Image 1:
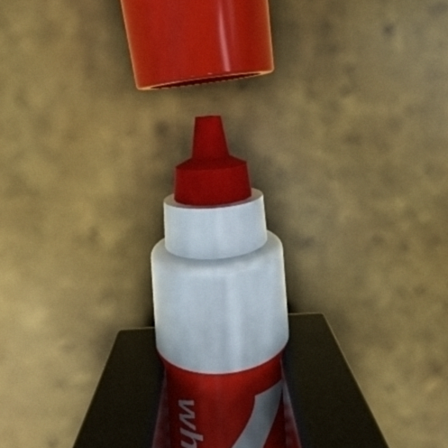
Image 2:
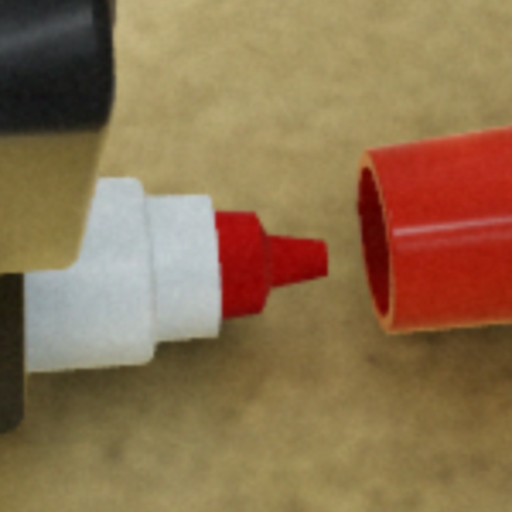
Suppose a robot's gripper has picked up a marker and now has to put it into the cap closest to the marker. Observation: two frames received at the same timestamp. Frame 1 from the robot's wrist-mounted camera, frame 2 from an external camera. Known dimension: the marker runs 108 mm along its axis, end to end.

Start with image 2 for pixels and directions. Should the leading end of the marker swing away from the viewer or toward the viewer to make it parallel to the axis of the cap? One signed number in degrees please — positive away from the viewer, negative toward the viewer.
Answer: 2

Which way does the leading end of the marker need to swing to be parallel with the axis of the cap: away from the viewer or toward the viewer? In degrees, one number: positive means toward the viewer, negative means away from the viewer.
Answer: -2

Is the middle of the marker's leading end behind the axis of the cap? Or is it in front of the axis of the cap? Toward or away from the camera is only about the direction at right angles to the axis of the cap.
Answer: behind

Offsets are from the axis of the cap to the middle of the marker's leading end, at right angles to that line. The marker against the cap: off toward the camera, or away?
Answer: away

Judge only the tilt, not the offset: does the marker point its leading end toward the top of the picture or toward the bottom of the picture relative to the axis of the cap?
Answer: down

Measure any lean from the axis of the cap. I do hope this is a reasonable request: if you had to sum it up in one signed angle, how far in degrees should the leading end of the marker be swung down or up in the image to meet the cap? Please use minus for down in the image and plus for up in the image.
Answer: +4°
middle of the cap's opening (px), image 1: [205, 80]
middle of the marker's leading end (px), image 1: [207, 116]
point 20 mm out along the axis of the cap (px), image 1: [227, 244]
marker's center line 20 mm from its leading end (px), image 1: [218, 275]
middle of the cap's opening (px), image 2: [374, 241]
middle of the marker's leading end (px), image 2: [325, 258]
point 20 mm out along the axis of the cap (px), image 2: [149, 270]
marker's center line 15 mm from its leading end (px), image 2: [154, 269]
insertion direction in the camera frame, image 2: [0.97, -0.13, 0.20]
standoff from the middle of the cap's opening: 4.3 mm
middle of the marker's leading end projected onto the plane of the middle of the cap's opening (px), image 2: [373, 252]
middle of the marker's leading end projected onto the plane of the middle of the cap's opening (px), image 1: [203, 81]

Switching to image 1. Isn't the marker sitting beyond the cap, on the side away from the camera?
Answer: Yes

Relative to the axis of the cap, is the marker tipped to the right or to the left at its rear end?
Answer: left

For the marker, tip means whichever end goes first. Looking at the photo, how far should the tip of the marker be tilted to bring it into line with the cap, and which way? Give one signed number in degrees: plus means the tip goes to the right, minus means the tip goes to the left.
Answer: -4°

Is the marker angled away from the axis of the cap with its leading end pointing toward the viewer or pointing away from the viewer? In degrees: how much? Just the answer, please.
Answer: 1° away
